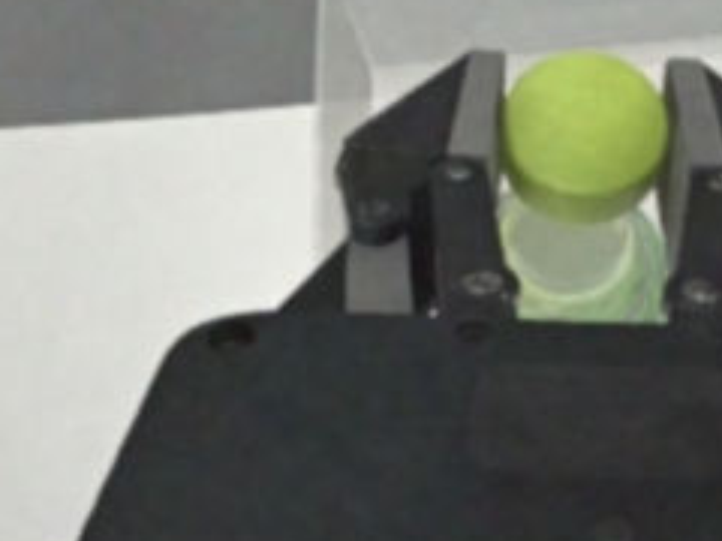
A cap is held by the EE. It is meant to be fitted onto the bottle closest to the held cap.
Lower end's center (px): (581, 150)
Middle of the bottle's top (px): (569, 222)
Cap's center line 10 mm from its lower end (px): (584, 125)
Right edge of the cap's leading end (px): (663, 159)
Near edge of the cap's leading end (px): (572, 225)
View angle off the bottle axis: 21°
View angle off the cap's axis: 26°
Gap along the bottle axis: 30.2 mm
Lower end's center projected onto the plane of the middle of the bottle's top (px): (573, 210)
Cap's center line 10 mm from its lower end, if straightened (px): (584, 125)

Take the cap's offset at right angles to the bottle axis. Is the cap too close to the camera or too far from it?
Too far

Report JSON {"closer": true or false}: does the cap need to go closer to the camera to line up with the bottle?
{"closer": true}

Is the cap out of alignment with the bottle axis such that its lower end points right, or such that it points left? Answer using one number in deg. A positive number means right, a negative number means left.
0
